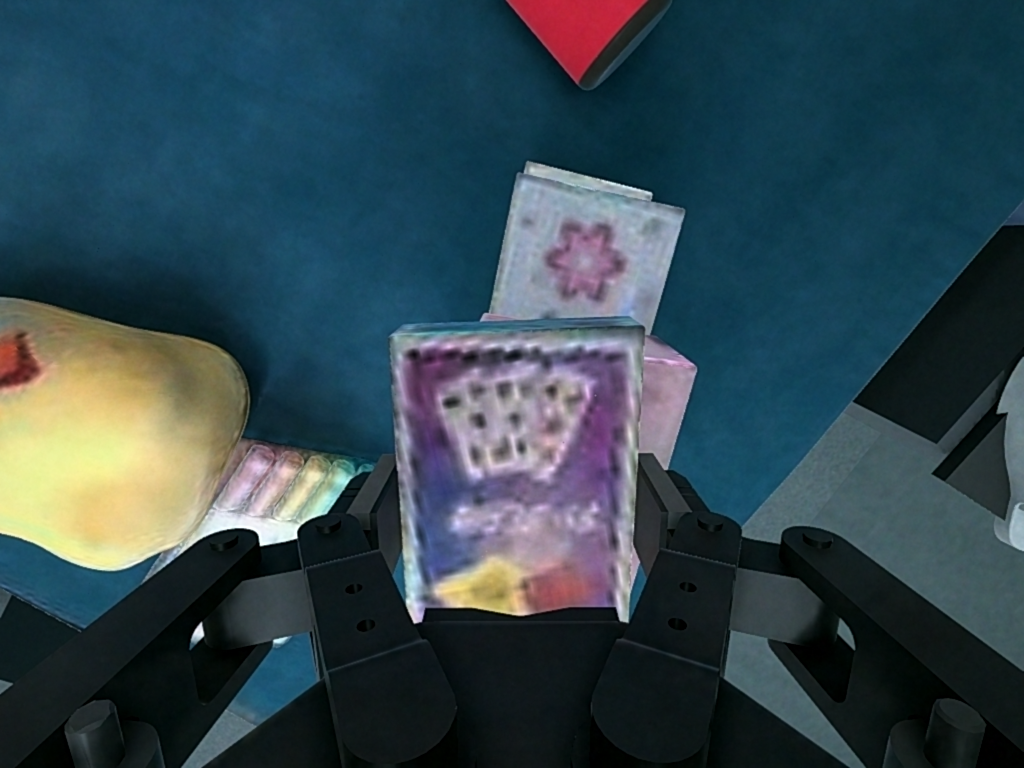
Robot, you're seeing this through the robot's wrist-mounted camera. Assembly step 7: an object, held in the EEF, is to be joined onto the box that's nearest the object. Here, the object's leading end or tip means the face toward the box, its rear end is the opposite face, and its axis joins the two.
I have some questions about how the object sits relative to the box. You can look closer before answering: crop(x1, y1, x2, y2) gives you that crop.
crop(260, 158, 870, 768)
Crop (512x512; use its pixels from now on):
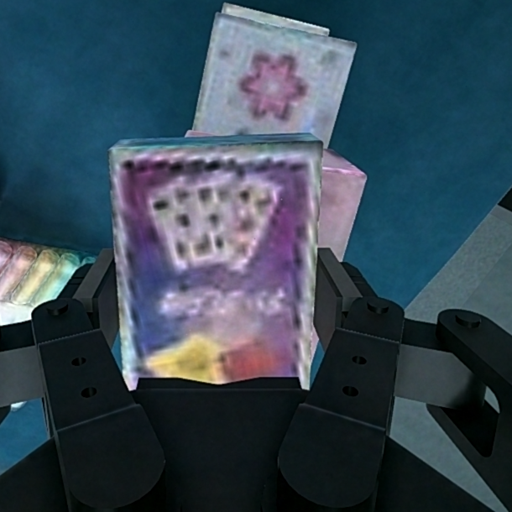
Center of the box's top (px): (237, 290)
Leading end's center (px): (215, 268)
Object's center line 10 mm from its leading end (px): (215, 281)
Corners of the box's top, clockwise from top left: (168, 136), (369, 176), (296, 420), (124, 389)
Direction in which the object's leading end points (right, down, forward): [0.00, -0.25, 0.97]
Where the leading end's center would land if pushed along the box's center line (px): (215, 265)
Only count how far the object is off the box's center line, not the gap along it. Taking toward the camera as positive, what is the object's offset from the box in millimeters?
10 mm
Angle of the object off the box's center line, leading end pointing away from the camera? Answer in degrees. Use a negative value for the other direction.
1
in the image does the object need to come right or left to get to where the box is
right
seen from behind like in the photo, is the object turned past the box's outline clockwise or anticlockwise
anticlockwise
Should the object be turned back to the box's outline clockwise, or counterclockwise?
clockwise
